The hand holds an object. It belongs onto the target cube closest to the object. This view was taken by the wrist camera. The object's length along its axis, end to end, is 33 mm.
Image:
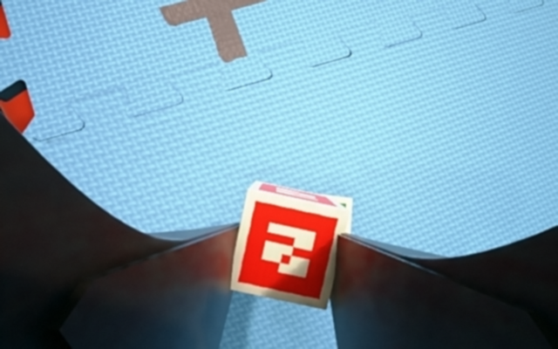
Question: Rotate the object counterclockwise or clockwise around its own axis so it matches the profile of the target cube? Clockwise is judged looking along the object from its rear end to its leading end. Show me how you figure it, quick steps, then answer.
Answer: Across its leading end, its midline runs from [247, 218] to [323, 235]
Matched to the target cube, that would run from [246, 222] to [324, 231]
So it's rolled about 6° clockwise
Final answer: Counterclockwise
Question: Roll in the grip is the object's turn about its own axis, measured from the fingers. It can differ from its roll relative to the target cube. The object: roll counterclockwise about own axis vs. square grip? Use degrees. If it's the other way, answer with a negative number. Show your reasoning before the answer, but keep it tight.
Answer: Across its leading end, its midline runs from [247, 218] to [323, 235]
Square in the fingers, that would run from [246, 224] to [324, 229]
So it's rolled about 8° clockwise
Final answer: -8
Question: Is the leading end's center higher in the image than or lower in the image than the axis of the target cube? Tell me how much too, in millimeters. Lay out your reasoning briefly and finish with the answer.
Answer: Leading end at [285, 226], target cube at [319, 227]
Gap along the axis ≈ 20.0 mm
Pushed straight on, it lands at [278, 227]
Its miss has a component of 0.1 px toward the bottom of the picture
Scale that way ≈ 2.08 px/mm
Offset = 0.1 / 2.08 = 0.0 mm
Final answer: 0.0 mm
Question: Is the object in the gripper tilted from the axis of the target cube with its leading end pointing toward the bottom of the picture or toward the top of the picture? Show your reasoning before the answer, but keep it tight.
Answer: Leading end at [285, 226]
30 mm back along its center line: [287, 247]
If it were straight, that would be at [301, 226]
The difference has a component of 21.7 px toward the bottom of the picture
At about 3.14 px/mm, that's 21.7 / 3.14 = 6.9 mm
Its rear end leans asin(6.9 / 30) = 13° that way, so its leading end points toward the top of the picture
Final answer: Up
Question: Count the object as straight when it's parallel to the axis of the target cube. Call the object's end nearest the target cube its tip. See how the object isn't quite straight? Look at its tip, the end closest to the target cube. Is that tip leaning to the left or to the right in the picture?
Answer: Right
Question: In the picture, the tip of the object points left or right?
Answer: right
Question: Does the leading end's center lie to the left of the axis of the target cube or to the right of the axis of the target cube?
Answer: Left
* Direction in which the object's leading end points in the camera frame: [0.00, -0.06, 1.00]
